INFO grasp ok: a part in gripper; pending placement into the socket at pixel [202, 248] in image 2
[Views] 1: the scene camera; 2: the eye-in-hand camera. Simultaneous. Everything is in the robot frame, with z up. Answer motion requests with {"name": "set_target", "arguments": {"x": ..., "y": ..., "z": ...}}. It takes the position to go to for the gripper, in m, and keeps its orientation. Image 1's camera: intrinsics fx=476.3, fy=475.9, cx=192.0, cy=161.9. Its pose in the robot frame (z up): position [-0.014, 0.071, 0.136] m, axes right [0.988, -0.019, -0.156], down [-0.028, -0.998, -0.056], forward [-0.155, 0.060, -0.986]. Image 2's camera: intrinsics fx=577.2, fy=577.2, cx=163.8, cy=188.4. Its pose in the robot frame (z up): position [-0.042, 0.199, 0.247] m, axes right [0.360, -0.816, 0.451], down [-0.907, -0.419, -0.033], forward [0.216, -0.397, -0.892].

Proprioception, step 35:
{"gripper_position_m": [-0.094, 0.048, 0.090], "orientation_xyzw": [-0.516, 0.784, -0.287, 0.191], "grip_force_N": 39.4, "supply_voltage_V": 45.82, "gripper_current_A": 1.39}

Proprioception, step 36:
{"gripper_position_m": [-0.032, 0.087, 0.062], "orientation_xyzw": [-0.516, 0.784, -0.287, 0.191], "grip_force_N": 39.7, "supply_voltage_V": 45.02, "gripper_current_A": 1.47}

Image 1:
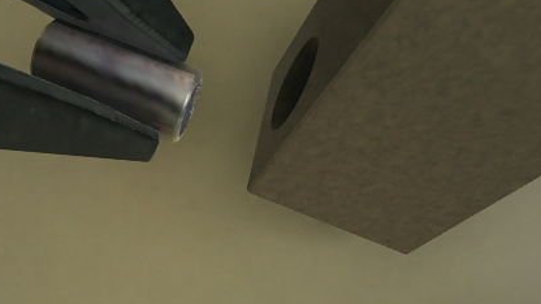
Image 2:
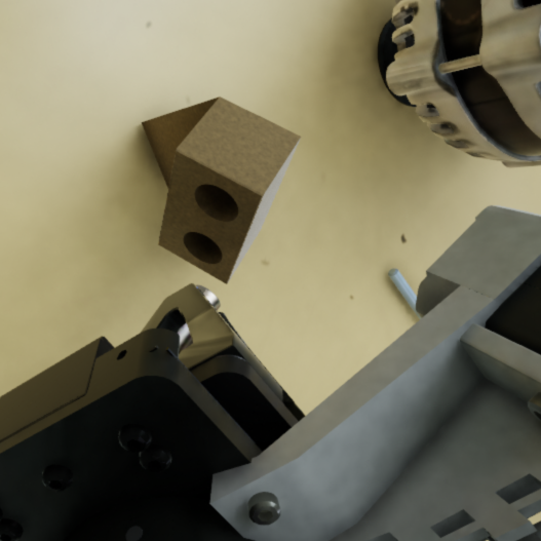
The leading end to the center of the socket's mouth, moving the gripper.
{"name": "set_target", "arguments": {"x": -0.015, "y": 0.092, "z": 0.054}}

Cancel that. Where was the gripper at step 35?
[-0.094, 0.048, 0.090]

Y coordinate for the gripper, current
0.087
